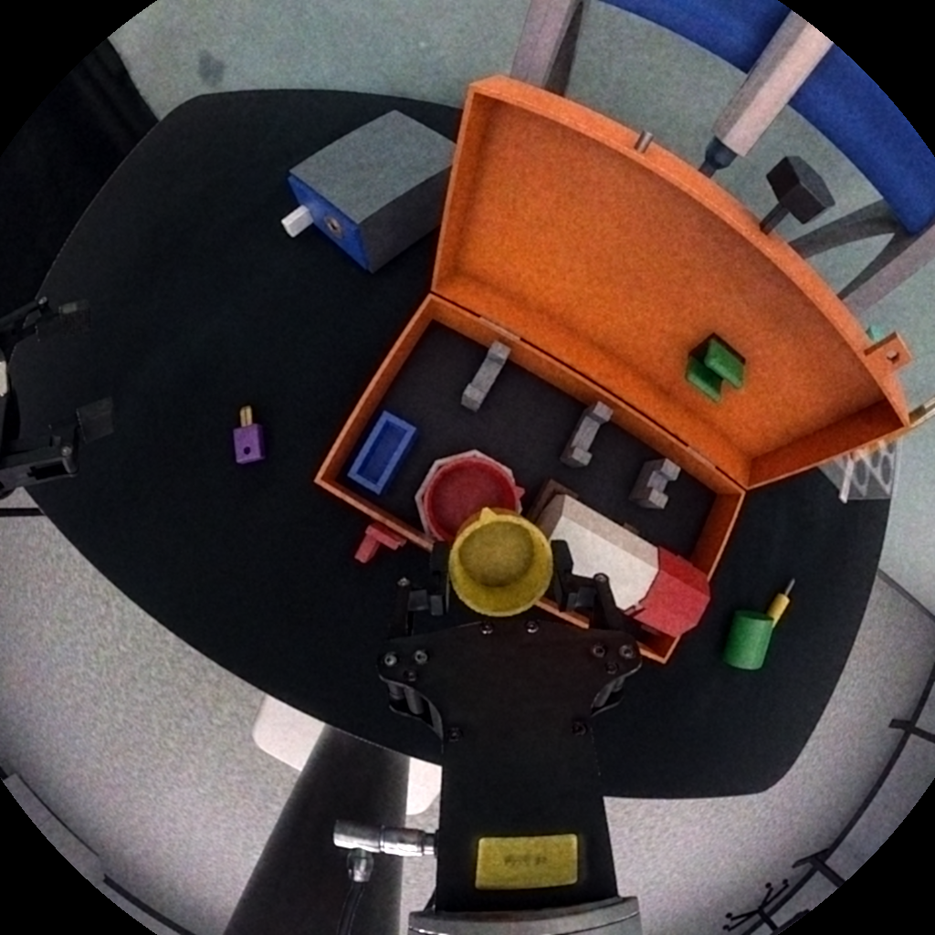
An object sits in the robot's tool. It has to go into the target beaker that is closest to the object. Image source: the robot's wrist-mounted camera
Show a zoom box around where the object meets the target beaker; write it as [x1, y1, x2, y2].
[340, 410, 650, 720]
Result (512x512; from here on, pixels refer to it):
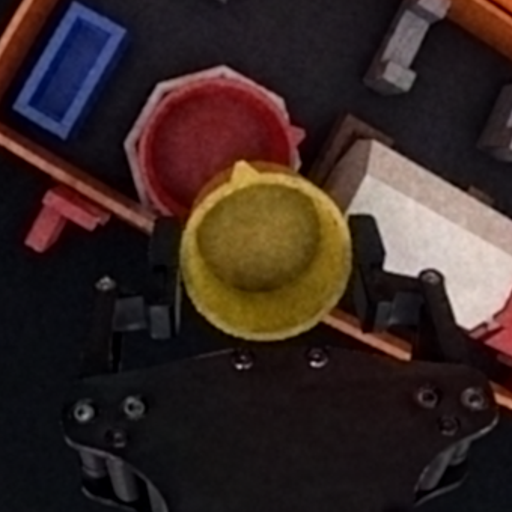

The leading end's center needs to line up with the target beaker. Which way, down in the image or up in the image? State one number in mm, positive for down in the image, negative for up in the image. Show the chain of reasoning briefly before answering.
Leading end at (258, 231), target beaker at (217, 156)
Gap along the axis ≈ 8.9 mm
Pushed straight in, it lands at (254, 227)
Its miss has a component of 71.7 px down in the image
Scale that way ≈ 2.81 px/mm
Offset = 71.7 / 2.81 = 25.5 mm
So: -25.5

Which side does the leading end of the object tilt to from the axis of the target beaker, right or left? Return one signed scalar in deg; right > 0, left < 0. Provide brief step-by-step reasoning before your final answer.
Leading end at (258, 231)
30 mm back along its center line: (263, 249)
If it were straight, that would be at (271, 246)
The difference has a component of 7.6 px left
At about 3.35 px/mm, that's 7.6 / 3.35 = 2.3 mm
Its rear end leans asin(2.3 / 30) = 4° that way, so its leading end points right
So: 4

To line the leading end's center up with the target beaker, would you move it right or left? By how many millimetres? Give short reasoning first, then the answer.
Leading end at (258, 231), target beaker at (217, 156)
Gap along the axis ≈ 8.9 mm
Pushed straight in, it lands at (254, 227)
Its miss has a component of 37.2 px right
Scale that way ≈ 2.82 px/mm
Offset = 37.2 / 2.82 = 13.2 mm
So: 13.2 mm left

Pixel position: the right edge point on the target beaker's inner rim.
(289, 155)

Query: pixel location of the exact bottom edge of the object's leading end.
(257, 298)

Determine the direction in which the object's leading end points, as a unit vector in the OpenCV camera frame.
[0.02, 0.03, 1.00]
